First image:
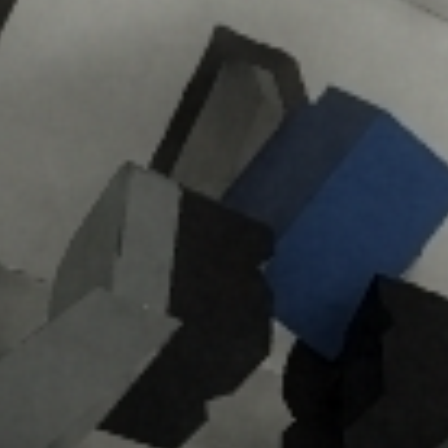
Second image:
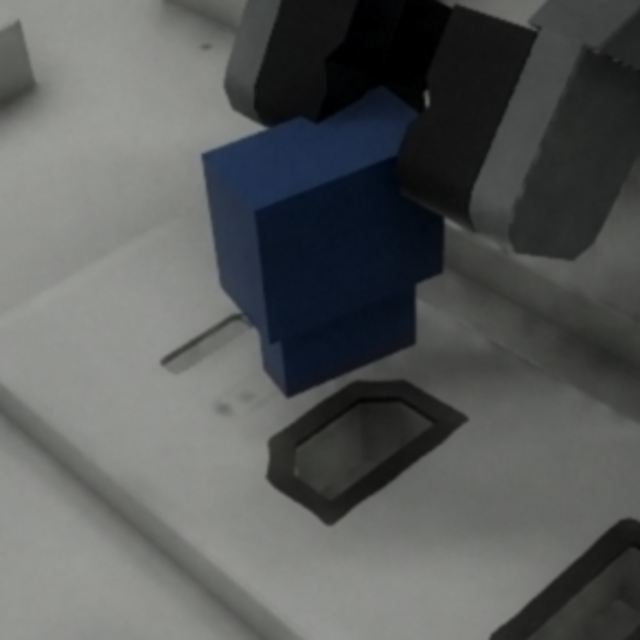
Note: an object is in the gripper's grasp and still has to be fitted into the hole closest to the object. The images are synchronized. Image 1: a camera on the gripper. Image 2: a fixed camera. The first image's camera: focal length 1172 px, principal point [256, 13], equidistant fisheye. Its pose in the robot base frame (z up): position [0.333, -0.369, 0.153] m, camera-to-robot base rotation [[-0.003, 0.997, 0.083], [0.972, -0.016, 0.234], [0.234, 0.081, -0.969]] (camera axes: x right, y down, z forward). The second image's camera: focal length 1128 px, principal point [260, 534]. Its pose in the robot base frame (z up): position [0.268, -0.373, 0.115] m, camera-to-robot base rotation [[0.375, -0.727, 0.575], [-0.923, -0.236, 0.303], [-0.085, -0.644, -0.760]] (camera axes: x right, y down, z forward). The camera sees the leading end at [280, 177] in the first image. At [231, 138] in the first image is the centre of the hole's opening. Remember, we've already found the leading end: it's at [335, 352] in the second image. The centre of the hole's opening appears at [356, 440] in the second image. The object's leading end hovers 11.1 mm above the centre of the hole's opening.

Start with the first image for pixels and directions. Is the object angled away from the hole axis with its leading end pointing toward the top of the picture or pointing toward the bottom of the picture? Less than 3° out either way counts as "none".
none

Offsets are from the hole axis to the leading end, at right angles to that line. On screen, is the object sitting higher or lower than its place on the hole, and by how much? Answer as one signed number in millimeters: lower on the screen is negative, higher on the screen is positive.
-2.6 mm

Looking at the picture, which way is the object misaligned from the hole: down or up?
Down

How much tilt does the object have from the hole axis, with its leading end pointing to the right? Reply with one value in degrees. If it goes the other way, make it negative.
-1
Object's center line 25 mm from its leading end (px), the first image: [351, 233]
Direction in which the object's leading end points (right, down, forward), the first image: [-0.25, -0.08, 0.97]
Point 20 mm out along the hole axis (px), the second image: [352, 309]
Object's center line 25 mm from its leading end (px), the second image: [323, 160]
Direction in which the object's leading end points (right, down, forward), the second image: [0.10, 0.64, 0.76]
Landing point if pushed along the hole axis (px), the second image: [338, 420]
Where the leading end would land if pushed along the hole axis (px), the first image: [257, 157]
